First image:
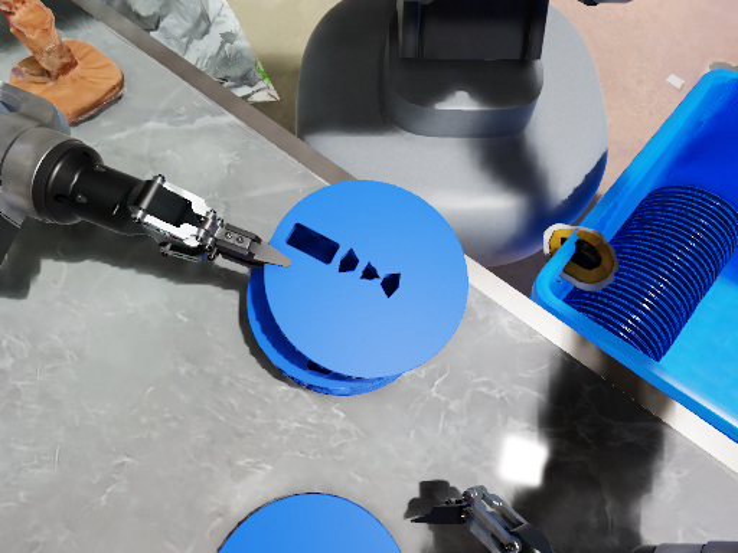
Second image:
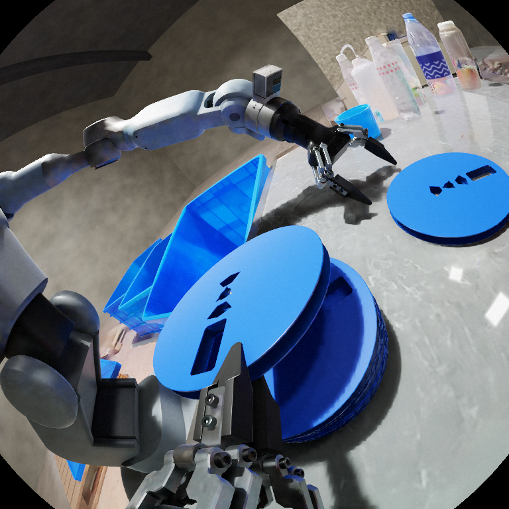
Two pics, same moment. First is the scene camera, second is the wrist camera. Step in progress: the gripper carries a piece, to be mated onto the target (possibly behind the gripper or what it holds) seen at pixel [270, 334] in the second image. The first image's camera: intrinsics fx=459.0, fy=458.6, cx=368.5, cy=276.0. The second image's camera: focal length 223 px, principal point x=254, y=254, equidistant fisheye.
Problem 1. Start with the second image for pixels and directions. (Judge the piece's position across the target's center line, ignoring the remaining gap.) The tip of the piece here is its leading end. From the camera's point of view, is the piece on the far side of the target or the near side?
The far side
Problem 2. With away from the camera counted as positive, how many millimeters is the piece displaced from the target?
25 mm
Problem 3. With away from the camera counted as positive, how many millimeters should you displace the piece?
-25 mm
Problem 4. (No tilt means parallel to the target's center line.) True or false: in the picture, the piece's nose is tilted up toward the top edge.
False
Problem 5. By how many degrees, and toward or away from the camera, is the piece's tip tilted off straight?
7 degrees, toward the camera.
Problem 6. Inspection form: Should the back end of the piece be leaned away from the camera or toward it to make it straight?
The back end should be leaned 7° toward the camera.
